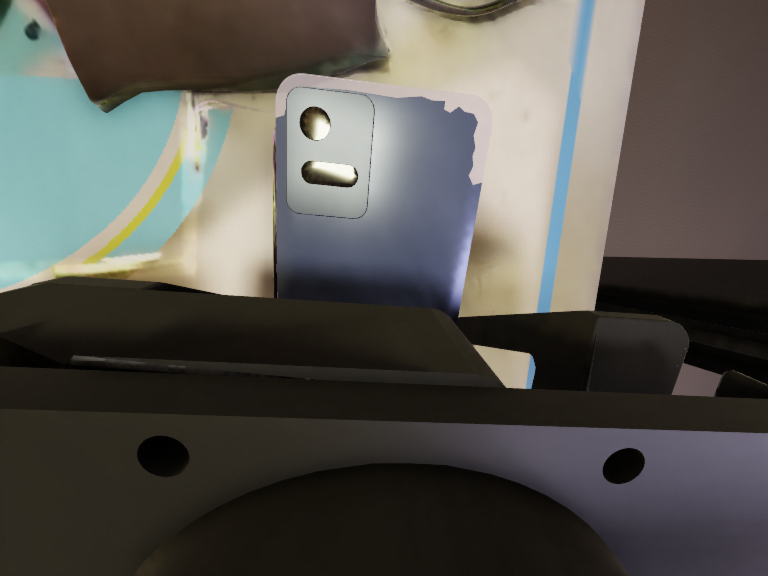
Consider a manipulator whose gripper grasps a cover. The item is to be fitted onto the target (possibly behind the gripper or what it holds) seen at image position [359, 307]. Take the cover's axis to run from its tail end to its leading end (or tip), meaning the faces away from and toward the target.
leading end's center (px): [369, 317]
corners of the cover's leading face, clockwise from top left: [276, 82], [494, 109], [430, 471], [279, 467]
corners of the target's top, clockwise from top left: [271, 111], [448, 133], [429, 462], [272, 478]
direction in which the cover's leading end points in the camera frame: [-0.05, -0.30, 0.95]
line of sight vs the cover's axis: 23°
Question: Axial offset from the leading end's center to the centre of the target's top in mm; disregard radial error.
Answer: Hard to tell from nearly end-on: probably 10 to 26 mm. A side view would settle it.
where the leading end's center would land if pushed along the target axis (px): [361, 306]
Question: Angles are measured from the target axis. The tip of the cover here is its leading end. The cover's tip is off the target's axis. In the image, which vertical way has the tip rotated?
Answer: Up
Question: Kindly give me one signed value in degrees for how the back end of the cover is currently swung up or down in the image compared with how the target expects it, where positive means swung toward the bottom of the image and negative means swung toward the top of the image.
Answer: +10°
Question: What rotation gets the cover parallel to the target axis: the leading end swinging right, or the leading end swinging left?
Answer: left
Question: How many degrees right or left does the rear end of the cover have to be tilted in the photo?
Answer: 8° right.
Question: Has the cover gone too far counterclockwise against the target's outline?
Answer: No
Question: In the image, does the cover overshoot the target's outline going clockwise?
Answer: Yes.
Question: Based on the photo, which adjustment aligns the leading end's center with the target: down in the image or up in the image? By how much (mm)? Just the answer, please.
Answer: down, 0.4 mm
